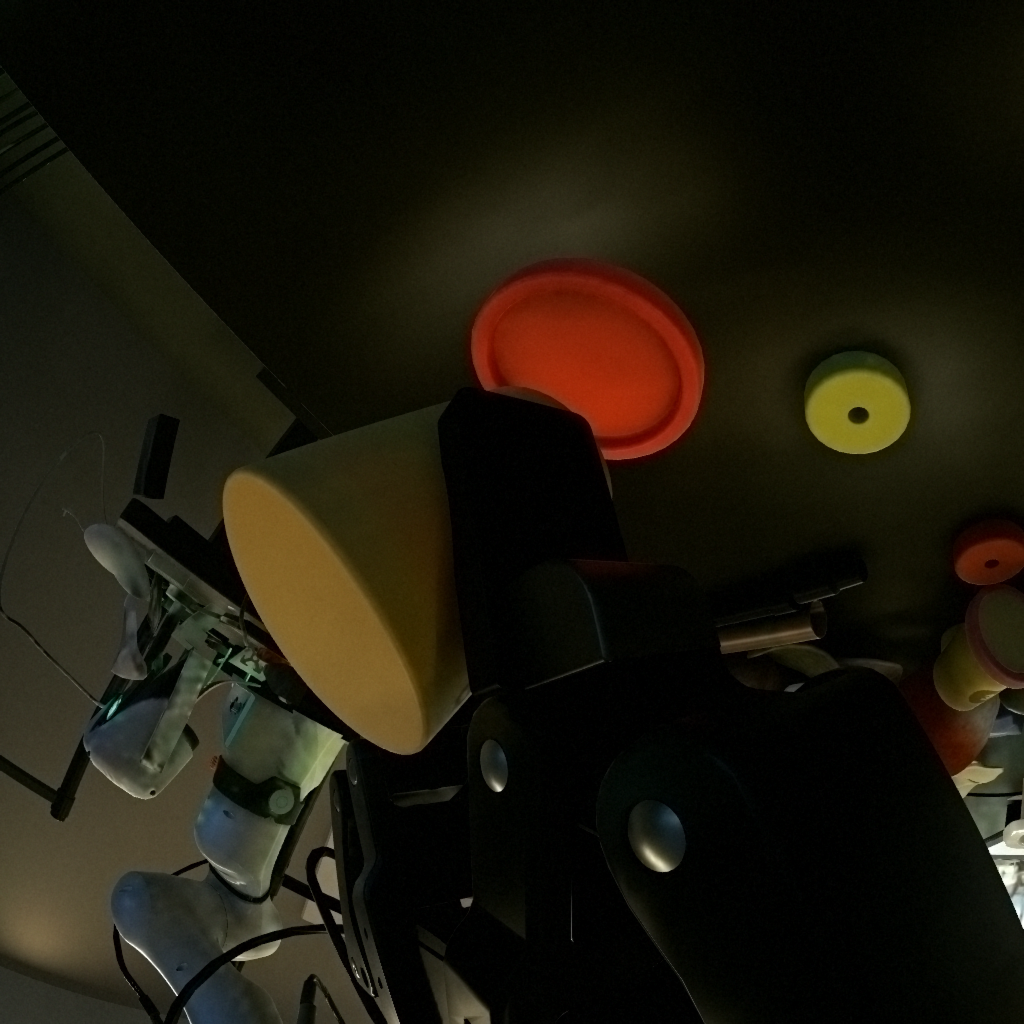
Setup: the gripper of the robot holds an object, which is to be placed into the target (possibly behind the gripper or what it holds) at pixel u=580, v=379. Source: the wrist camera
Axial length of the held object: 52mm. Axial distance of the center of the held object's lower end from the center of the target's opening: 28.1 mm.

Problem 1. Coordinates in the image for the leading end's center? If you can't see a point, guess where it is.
[528, 478]
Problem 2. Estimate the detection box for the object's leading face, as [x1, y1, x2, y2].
[458, 385, 614, 561]
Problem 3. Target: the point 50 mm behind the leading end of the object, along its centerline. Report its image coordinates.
[318, 616]
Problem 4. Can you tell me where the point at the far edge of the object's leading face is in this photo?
[494, 532]
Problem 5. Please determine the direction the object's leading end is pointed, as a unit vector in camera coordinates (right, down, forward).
[0.60, -0.42, 0.68]
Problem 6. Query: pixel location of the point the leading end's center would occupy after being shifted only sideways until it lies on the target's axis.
[538, 472]
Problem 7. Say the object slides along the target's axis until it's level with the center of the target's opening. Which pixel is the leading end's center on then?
[570, 386]
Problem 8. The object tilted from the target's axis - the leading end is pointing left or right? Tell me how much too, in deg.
Right, 22 deg
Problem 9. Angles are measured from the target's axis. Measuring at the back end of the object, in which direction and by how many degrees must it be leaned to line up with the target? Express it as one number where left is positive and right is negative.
-22°
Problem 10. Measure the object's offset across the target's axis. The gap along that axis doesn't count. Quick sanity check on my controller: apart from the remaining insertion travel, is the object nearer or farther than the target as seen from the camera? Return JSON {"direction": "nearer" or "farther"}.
{"direction": "farther"}
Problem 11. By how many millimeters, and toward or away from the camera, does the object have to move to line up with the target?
3.3 mm toward the camera.
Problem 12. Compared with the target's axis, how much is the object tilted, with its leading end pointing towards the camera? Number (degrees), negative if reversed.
-17
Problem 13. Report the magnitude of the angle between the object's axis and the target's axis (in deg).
27 deg
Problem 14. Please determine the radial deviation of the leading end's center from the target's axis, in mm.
3.5 mm
